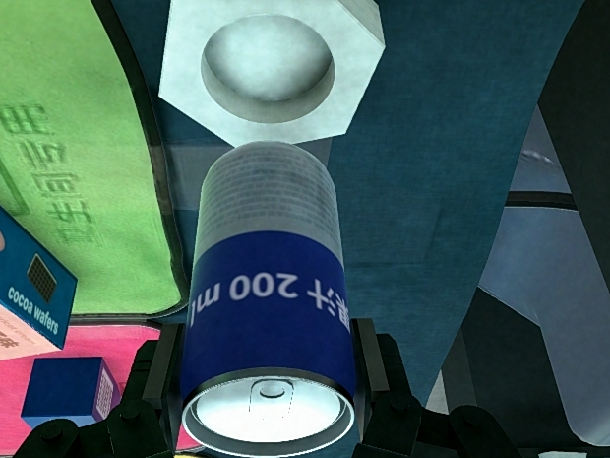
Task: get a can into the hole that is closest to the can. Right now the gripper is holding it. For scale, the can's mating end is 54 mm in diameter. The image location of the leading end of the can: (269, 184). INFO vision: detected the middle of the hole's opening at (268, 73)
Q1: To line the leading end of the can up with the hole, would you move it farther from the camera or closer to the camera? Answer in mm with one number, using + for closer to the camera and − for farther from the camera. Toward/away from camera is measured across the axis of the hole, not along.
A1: +29
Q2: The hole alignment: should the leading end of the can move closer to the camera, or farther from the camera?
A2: closer
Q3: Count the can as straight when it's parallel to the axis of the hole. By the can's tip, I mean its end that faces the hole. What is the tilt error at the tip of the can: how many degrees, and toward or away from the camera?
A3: 6.0° away from the camera
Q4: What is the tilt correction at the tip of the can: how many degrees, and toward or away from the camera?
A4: 6.0° toward the camera
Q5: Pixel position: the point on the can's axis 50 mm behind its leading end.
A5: (268, 279)
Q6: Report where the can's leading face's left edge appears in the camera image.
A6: (210, 183)
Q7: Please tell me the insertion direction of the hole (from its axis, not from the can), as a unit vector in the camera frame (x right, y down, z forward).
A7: [-0.03, -0.80, 0.60]
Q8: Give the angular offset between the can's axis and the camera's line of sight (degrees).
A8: 42.0°
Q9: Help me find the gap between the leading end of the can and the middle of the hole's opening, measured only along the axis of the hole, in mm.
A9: 35 mm
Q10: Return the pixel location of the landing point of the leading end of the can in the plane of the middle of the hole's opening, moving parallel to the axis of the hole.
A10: (269, 126)
